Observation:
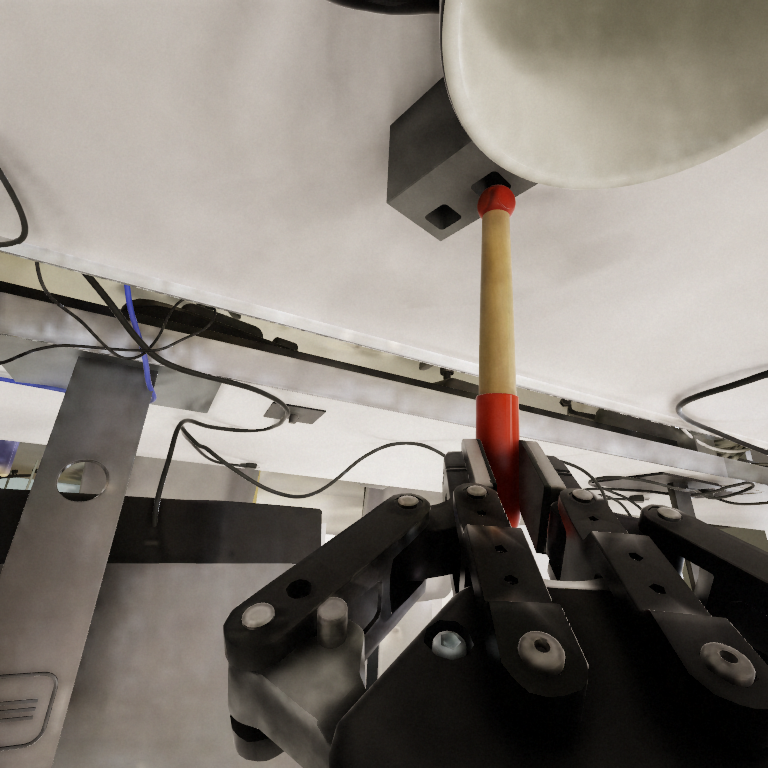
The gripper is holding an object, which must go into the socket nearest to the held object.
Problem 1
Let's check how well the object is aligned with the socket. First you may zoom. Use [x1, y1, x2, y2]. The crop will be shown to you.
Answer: [400, 100, 580, 280]
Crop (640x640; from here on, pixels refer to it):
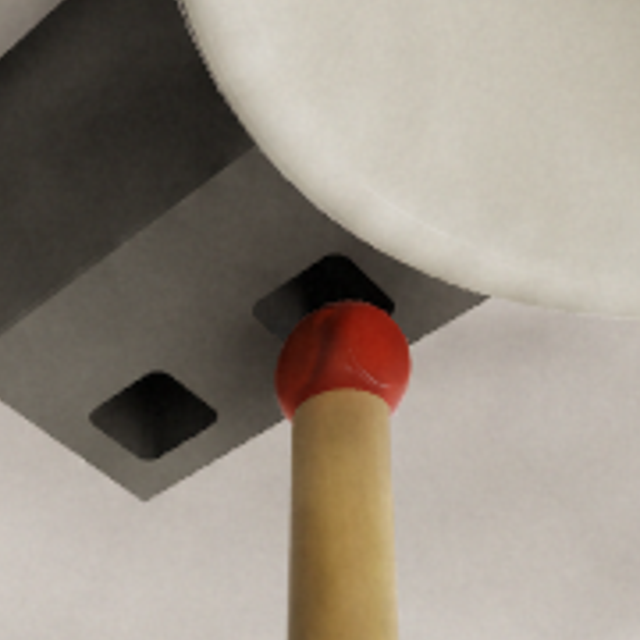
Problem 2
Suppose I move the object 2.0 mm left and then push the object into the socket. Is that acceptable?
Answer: No. Swing the object's back end 3 degrees right and 8 degrees toward the camera, pivoting on its leading end. Turn it 14 degrees clockwise, as seen from its back end. Then make that move, and slide it straight in.
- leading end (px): (342, 323)
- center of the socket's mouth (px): (323, 309)
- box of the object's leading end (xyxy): [291, 290, 393, 353]
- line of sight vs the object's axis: 55 degrees
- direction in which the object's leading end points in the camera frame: [0.05, -0.98, 0.21]
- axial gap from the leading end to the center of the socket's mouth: 2.4 mm
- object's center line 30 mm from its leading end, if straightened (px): (354, 537)
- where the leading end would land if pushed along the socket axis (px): (341, 306)
